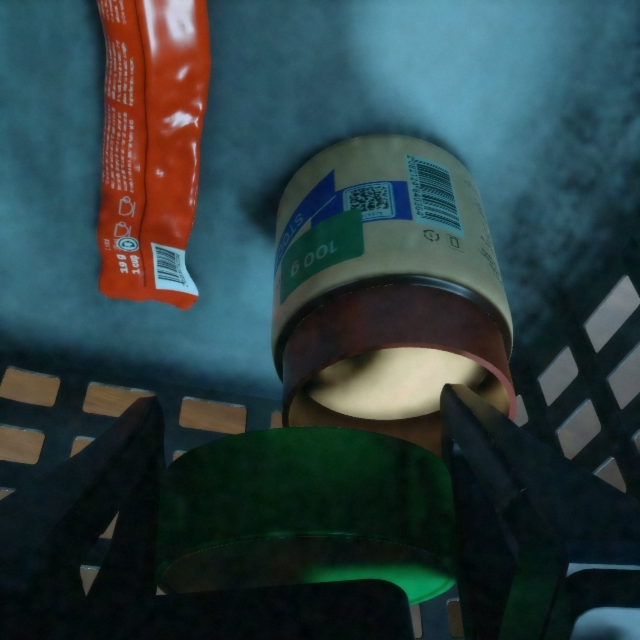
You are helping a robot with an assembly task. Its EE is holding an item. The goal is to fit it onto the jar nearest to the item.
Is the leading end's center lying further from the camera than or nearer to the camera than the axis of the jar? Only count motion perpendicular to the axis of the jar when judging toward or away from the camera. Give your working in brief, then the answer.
Leading end at (306, 489), jar at (398, 420)
Gap along the axis ≈ 21.5 mm
Pushed straight on, it lands at (307, 413)
Its miss has a component of 10.1 px nearer to the camera
Scale that way ≈ 2.35 px/mm
Offset = 10.1 / 2.35 = 4.3 mm
=> nearer

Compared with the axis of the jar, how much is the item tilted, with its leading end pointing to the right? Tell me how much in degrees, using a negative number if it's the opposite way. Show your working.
Leading end at (306, 489)
20 mm back along its center line: (307, 578)
If it were straight, that would be at (306, 573)
The difference has a component of 0.3 px to the right
At about 4.69 px/mm, that's 0.3 / 4.69 = 0.1 mm
Its rear end leans asin(0.1 / 20) = 0° that way
=> 0

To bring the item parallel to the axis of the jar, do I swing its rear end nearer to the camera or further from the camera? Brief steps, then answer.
If it were straight, the item would be seen about 60° from end-on
It's seen about 68° from end-on
Its rear end leans 68 - 60 = 8° further from the camera, so its leading end points nearer to the camera
=> nearer

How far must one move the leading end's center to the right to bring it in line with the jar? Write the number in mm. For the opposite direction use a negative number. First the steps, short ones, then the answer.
Leading end at (306, 489), jar at (398, 420)
Gap along the axis ≈ 21.5 mm
Pushed straight on, it lands at (307, 413)
Its miss has a component of 90.9 px to the left
Scale that way ≈ 3.98 px/mm
Offset = 90.9 / 3.98 = 22.8 mm
=> 22.8
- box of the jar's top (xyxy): [282, 343, 515, 481]
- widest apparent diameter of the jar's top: 234 px
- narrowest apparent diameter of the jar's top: 136 px
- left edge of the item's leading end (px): (164, 495)
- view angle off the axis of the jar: 55°
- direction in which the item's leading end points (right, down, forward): [-0.02, -0.82, 0.57]
